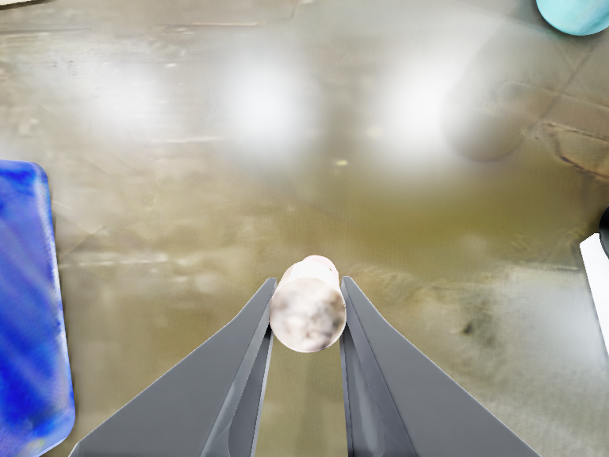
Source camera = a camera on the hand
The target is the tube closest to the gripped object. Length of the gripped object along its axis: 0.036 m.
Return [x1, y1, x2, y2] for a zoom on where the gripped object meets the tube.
[260, 230, 360, 330]
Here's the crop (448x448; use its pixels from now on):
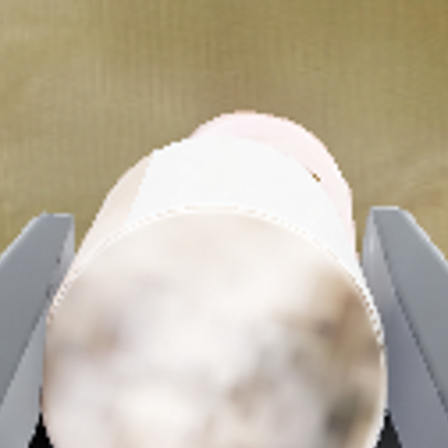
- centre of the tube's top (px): (265,230)
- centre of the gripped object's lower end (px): (218,263)
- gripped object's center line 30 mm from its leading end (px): (213,355)
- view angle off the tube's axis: 6.0°
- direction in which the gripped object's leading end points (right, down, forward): [0.03, -0.03, 1.00]
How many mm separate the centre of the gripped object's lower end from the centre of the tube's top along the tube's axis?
Hard to tell from nearly end-on: about 4 to 20 mm. A side view would settle it.
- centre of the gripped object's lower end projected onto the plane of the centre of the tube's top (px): (217,249)
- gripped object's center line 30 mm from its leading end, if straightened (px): (222,310)
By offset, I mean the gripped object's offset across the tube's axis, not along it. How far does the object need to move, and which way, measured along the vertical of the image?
2.1 mm toward the top
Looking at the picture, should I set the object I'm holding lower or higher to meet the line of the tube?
higher
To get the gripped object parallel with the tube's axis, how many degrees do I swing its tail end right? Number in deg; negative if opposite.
1.3
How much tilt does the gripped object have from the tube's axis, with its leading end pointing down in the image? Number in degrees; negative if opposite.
-6.7
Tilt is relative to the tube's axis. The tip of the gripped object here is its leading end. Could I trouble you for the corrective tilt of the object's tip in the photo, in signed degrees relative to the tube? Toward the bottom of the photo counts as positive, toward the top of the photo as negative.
+6.7°
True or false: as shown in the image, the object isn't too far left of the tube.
False
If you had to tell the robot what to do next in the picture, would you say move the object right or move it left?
I'd say move it right.
